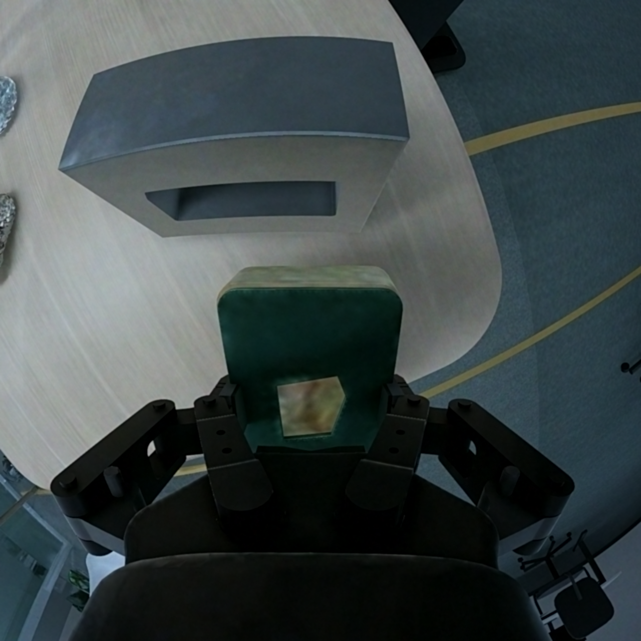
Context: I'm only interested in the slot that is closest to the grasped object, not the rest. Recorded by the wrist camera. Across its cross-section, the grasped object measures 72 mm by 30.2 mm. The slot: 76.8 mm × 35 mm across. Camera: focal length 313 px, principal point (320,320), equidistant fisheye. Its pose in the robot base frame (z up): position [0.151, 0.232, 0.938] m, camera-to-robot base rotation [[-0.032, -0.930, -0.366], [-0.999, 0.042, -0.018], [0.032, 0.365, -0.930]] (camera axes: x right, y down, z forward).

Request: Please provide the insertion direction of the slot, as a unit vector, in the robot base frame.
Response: [0.92, -0.04, -0.39]
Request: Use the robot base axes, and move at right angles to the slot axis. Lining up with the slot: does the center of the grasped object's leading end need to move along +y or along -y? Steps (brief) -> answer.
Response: Move right ≈ -26.9 mm, along [-0.09, -0.99, -0.10]
Move farther from the camera ≈ -1.1 mm, along [-0.39, 0.13, -0.91]
y: -26.9 × -0.99 + -1.1 × 0.13 = 26.5 mm
Answer: +y
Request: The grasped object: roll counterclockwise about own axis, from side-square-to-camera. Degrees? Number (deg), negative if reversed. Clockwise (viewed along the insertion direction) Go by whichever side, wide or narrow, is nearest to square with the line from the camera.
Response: 1
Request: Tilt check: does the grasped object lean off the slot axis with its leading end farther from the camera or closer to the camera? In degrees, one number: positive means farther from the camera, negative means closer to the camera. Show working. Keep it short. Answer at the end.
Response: If it were straight, the grasped object would be seen about 80° from end-on
It's seen about 107° from end-on
Its back end leans 107 - 80 = 27° farther from the camera, so its leading end points closer to the camera
Answer: -27
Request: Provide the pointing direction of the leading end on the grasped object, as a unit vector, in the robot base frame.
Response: [1.00, -0.03, 0.07]
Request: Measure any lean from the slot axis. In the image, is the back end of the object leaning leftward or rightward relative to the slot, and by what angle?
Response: Rightward, 4°
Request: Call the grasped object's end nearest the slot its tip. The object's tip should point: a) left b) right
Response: b
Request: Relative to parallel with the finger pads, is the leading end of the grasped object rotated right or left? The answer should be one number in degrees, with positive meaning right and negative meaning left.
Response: 0
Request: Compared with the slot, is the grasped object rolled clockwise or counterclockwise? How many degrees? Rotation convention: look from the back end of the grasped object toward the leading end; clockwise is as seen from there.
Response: Counterclockwise, 1°
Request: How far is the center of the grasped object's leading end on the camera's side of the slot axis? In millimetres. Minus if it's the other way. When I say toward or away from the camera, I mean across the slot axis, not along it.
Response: -1.1
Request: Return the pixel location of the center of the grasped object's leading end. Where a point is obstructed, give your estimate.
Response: (308,273)
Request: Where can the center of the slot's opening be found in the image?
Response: (243,201)
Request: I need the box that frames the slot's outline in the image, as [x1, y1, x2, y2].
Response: [139, 181, 343, 221]
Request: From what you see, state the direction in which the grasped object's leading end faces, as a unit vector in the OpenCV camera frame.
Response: [0.00, -0.91, -0.43]
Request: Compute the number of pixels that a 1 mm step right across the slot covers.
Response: 2.4
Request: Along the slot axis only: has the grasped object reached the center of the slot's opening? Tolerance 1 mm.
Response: No
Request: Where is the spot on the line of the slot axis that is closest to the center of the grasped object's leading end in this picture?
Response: (239,272)
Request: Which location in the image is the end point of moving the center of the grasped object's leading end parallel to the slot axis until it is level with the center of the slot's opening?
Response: (309,204)
